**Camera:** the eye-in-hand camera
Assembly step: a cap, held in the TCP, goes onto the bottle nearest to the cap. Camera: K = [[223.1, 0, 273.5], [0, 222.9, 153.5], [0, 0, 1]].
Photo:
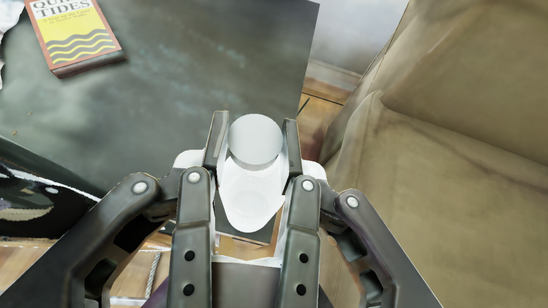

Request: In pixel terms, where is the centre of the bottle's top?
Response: [260, 154]
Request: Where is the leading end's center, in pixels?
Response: [254, 146]
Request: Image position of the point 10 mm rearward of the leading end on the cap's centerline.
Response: [255, 139]
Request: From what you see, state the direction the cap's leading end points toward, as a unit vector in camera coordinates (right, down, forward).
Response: [-0.14, 0.35, 0.93]
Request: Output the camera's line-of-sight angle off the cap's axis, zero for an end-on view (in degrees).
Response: 23°
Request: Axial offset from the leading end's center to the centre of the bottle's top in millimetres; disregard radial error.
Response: 9 mm
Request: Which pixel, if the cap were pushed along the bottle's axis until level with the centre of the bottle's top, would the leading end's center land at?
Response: [253, 153]
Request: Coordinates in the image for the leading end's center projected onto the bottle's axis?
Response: [261, 148]
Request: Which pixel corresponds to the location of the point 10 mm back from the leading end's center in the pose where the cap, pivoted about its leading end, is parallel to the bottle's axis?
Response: [255, 138]
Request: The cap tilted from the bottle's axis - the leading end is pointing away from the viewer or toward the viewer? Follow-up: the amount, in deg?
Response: Away, 3°
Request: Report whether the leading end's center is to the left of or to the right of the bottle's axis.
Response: Left
